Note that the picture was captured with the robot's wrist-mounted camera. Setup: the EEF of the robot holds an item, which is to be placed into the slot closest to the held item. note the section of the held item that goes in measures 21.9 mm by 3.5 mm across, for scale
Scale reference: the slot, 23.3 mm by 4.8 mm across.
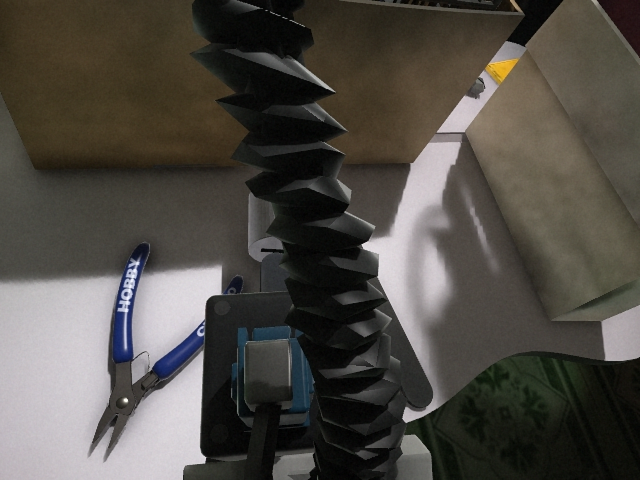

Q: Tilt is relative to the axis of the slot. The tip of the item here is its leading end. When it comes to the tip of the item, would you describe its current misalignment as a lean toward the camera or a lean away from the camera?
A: Away
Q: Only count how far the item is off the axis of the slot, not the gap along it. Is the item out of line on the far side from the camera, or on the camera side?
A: On the camera side, 11.1 mm.
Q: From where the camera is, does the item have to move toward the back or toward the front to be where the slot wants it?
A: back
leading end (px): (278, 254)
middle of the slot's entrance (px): (278, 251)
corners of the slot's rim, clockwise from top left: (261, 248), (297, 250), (295, 253), (260, 251)
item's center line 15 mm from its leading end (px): (278, 274)
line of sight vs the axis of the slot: 62 degrees
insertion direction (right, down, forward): [-0.08, -0.87, 0.49]
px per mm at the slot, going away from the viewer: 0.7
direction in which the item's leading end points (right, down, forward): [-0.08, -0.79, 0.61]
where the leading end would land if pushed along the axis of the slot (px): (277, 242)
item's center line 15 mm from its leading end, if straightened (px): (278, 276)
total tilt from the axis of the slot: 8 degrees
